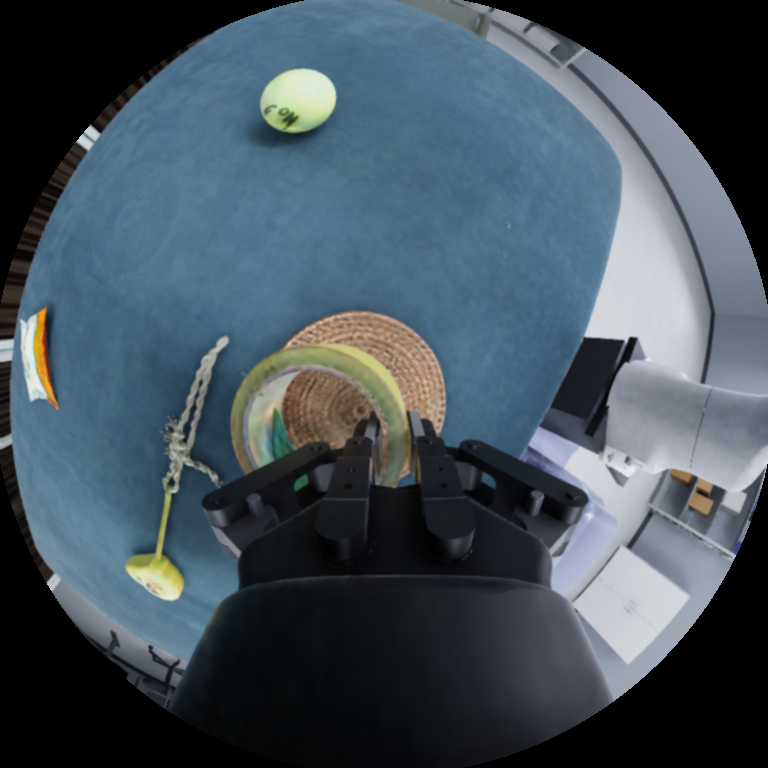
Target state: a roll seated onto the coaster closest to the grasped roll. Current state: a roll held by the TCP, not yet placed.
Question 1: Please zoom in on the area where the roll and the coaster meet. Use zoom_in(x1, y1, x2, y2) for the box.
zoom_in(70, 110, 500, 540)
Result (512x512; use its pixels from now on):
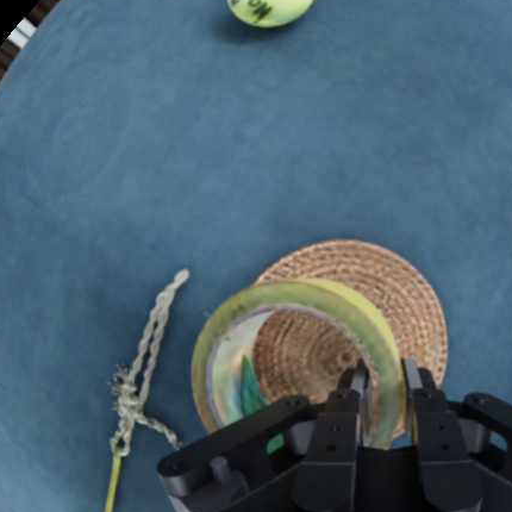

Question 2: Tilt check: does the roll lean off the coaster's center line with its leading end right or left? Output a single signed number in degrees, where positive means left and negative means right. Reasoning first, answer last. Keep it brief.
Leading end at (312, 365)
30 mm back along its center line: (298, 383)
If it were straight, that would be at (312, 383)
The difference has a component of 13.3 px left
At about 2.01 px/mm, that's 13.3 / 2.01 = 6.6 mm
Its back end leans asin(6.6 / 30) = 13° that way, so its leading end points right
Answer: -13

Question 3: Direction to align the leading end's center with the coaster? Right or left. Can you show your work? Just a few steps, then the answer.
Leading end at (312, 365), coaster at (341, 356)
Gap along the axis ≈ 29.6 mm
Pushed straight on, it lands at (311, 352)
Its miss has a component of 28.5 px left
Scale that way ≈ 1.48 px/mm
Offset = 28.5 / 1.48 = 19.3 mm
Answer: Right

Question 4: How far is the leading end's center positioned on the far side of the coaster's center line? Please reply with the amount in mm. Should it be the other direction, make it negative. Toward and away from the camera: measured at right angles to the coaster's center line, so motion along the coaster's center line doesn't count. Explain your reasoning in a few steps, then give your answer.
Leading end at (312, 365), coaster at (341, 356)
Gap along the axis ≈ 29.6 mm
Pushed straight on, it lands at (311, 352)
Its miss has a component of 8.5 px to the near side
Scale that way ≈ 1.44 px/mm
Offset = 8.5 / 1.44 = 5.9 mm
Answer: -5.9
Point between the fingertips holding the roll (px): (386, 382)
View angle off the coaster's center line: 16 degrees
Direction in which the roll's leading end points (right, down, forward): [0.04, -0.17, 0.99]
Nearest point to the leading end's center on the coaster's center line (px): (346, 369)
